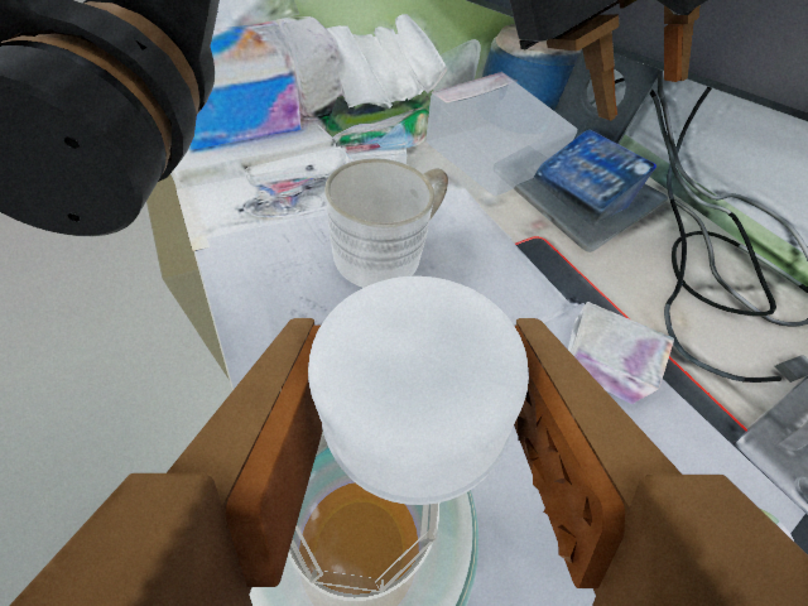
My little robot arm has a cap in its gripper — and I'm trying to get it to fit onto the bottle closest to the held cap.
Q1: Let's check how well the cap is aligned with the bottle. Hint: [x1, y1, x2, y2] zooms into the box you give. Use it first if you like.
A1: [100, 116, 590, 606]
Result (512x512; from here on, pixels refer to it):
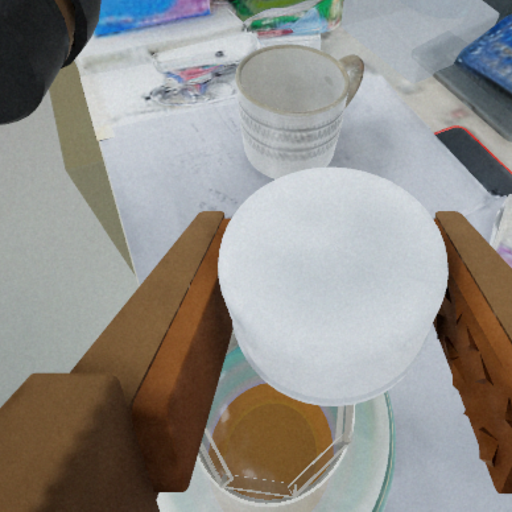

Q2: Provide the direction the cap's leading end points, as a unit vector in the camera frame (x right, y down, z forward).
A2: [0.01, 0.66, 0.75]

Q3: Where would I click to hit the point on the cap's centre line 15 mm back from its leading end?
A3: [332, 247]

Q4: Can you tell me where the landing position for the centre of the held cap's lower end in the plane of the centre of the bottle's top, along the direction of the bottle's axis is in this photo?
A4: [327, 309]

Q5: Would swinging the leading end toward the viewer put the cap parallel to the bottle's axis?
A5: No

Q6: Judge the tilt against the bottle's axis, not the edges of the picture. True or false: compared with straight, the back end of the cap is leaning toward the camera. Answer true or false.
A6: false

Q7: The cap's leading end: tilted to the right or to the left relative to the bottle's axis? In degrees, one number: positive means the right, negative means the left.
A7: 7.4

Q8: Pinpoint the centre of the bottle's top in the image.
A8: [273, 391]

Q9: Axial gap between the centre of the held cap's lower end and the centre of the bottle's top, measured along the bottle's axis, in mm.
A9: Unclear when looking along the axis: roughly 2 to 13 mm. A side view would settle it.

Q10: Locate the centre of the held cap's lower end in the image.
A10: [330, 299]

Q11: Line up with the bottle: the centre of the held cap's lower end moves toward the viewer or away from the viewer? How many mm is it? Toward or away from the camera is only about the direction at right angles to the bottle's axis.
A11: Toward, 14 mm

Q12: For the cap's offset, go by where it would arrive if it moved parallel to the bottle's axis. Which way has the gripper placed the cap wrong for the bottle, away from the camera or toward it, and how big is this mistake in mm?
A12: Away from the camera, 14 mm.
